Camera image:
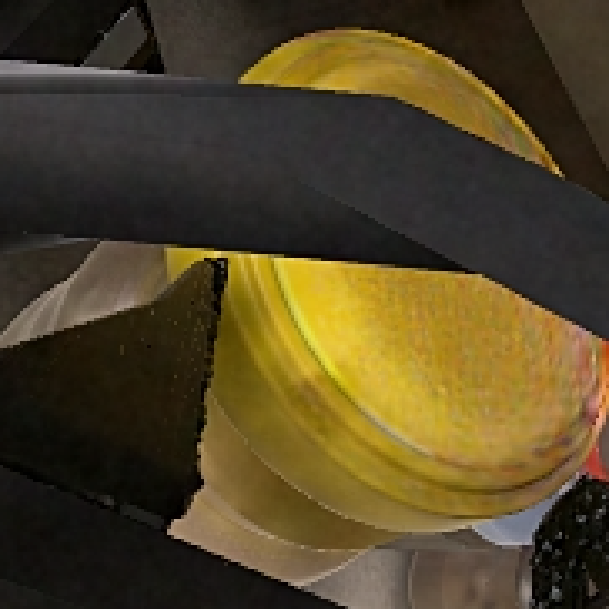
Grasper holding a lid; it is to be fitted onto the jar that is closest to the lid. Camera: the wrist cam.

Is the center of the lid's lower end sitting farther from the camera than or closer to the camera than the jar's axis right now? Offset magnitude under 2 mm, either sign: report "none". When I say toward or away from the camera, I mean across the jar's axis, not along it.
closer
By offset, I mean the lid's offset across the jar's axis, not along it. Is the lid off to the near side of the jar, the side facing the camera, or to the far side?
near
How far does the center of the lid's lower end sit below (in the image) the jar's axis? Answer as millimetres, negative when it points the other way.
-9.9
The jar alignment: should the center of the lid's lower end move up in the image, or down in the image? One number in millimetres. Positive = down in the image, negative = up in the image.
+9.9
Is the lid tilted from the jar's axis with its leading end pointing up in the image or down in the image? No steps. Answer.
down
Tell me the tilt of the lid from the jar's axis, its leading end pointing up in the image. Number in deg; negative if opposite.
-5
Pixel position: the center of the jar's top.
(351, 345)
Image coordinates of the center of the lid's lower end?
(403, 284)
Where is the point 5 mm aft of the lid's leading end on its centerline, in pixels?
(416, 277)
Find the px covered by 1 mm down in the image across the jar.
3.5
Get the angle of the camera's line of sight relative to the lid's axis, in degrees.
44
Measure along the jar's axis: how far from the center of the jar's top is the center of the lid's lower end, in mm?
35.0 mm
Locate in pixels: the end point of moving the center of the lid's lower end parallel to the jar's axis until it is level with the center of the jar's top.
(323, 318)
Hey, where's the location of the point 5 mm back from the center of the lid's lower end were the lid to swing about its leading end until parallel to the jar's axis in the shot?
(416, 278)
